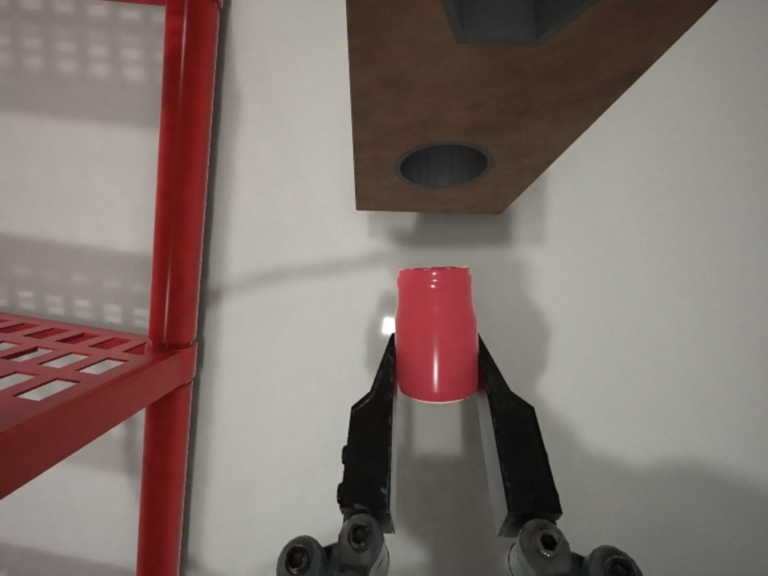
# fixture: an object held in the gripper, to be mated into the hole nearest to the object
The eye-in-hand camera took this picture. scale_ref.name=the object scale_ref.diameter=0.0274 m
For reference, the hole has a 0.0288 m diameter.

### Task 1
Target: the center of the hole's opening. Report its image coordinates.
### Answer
(443, 167)
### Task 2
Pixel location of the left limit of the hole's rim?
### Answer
(400, 170)
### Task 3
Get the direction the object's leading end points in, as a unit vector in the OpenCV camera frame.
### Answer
[-0.05, -1.00, -0.08]
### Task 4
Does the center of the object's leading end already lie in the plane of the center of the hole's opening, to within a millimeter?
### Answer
No
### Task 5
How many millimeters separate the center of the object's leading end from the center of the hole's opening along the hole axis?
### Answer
33.7 mm
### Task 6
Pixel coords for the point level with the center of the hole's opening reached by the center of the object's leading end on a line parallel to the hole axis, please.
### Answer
(432, 173)
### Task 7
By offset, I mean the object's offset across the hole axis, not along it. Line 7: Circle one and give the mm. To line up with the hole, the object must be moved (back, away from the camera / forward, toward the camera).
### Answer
Forward, toward the camera, 3.3 mm
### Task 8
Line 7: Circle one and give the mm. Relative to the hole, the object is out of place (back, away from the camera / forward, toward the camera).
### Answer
Back, away from the camera, 3.3 mm
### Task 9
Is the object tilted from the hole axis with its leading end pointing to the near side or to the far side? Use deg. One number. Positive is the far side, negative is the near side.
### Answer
-14
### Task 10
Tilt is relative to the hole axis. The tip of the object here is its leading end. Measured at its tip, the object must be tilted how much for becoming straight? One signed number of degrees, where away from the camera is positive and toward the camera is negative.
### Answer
+14°
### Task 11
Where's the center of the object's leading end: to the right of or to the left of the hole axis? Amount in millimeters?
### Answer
3.7 mm left
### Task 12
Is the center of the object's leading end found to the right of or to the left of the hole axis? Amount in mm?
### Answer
3.7 mm left
